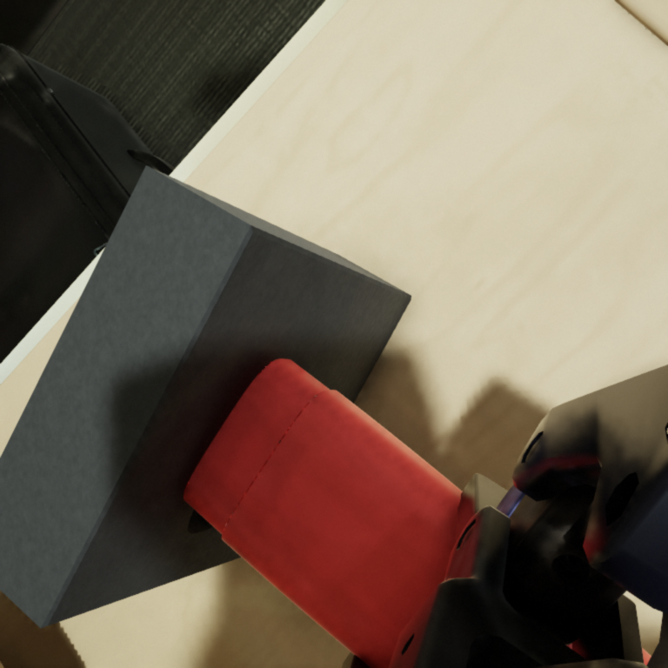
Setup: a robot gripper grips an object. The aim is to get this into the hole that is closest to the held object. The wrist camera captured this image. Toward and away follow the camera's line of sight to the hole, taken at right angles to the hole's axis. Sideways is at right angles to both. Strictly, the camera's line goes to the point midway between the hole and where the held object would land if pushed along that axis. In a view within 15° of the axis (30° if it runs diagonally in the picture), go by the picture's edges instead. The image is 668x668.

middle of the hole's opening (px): [238, 460]
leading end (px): [237, 428]
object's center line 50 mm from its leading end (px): [405, 570]
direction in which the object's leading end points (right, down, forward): [-0.76, -0.57, 0.33]
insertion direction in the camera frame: [-0.79, -0.48, 0.37]
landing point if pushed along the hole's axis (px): [228, 422]
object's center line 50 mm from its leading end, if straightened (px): [415, 554]
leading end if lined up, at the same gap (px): [246, 466]

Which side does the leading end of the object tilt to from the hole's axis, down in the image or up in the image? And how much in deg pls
up, 4.4 deg

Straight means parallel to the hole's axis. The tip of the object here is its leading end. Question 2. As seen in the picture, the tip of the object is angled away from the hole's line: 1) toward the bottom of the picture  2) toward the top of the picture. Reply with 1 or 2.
2

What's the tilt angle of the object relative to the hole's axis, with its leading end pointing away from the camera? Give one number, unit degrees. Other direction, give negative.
-3.7

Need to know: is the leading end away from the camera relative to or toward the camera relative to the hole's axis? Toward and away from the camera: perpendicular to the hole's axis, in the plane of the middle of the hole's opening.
toward

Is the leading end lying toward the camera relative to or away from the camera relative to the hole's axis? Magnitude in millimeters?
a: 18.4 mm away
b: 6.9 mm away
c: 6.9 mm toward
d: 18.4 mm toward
d
